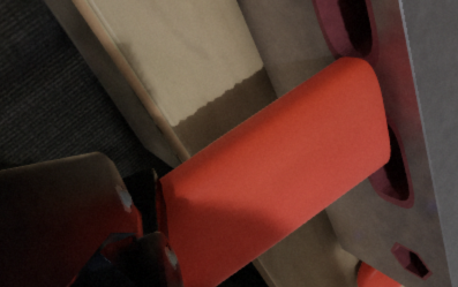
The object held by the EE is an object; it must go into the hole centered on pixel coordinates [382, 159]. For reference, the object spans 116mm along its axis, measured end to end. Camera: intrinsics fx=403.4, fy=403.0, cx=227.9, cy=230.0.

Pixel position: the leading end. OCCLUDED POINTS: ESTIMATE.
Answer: (364, 113)
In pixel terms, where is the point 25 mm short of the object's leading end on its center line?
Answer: (308, 152)
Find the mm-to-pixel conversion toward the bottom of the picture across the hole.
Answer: 2.6
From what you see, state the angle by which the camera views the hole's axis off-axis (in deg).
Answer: 60
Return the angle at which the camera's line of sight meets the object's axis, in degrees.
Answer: 57
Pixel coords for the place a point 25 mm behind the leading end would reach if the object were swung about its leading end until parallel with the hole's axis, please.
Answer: (311, 157)
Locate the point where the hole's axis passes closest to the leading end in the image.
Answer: (374, 166)
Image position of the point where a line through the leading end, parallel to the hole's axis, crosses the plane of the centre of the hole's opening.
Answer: (373, 105)
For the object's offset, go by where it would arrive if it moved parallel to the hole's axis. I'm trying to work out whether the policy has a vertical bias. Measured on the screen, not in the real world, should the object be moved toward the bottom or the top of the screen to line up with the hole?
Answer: Bottom
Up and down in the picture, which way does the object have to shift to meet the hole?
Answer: Down
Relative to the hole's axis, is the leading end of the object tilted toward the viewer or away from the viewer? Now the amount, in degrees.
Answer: 1° away
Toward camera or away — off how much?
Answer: 18.4 mm toward the camera.
